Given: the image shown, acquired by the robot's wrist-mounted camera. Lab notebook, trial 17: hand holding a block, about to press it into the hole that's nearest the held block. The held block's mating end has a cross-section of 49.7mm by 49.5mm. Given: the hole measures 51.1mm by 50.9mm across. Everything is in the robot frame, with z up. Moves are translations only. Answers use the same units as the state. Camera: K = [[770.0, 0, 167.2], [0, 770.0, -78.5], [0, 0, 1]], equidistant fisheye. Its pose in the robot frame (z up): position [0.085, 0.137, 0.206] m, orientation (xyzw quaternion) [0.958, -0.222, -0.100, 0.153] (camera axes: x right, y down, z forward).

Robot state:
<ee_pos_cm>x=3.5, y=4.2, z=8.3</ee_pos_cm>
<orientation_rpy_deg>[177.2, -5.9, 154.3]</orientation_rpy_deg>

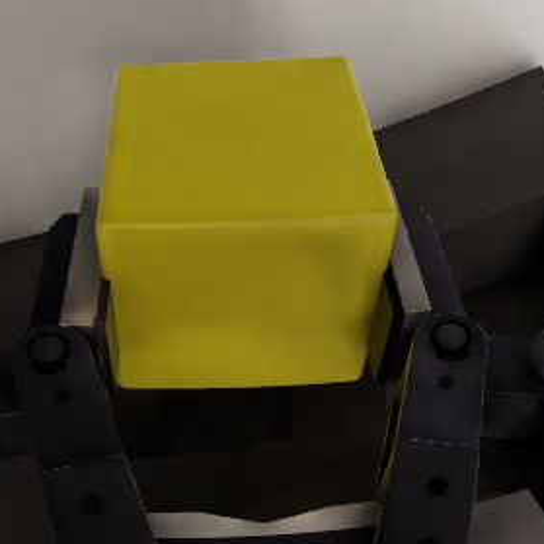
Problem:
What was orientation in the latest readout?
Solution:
[177.2, -5.9, 154.3]
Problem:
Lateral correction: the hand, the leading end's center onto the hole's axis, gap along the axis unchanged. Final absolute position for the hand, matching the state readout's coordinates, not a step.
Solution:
x=1.4, y=4.2, z=8.0
